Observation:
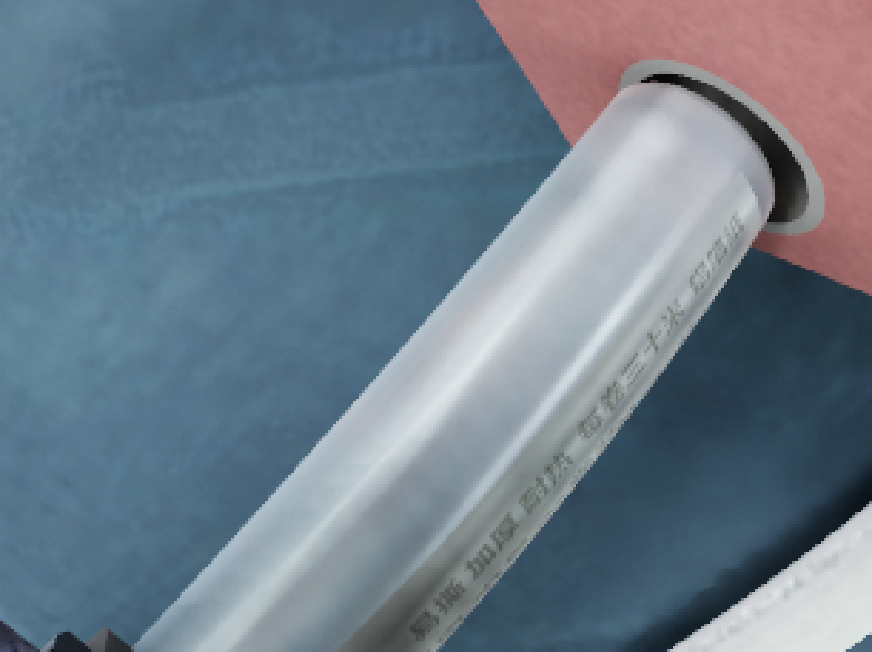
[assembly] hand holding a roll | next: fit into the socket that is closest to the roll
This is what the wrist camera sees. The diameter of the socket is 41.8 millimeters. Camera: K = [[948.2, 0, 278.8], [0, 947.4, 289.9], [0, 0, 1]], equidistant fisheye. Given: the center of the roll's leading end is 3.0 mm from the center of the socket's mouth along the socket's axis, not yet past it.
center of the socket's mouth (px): (719, 151)
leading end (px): (695, 151)
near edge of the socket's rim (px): (750, 109)
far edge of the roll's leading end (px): (668, 189)
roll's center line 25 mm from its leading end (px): (628, 240)
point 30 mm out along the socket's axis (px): (635, 264)
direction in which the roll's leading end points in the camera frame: [0.67, -0.72, 0.17]
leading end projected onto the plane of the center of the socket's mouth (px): (703, 140)
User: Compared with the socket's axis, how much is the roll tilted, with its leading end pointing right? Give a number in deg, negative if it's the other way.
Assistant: 0
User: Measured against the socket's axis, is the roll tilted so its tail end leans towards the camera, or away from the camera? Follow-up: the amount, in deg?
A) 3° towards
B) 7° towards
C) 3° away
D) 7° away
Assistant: B
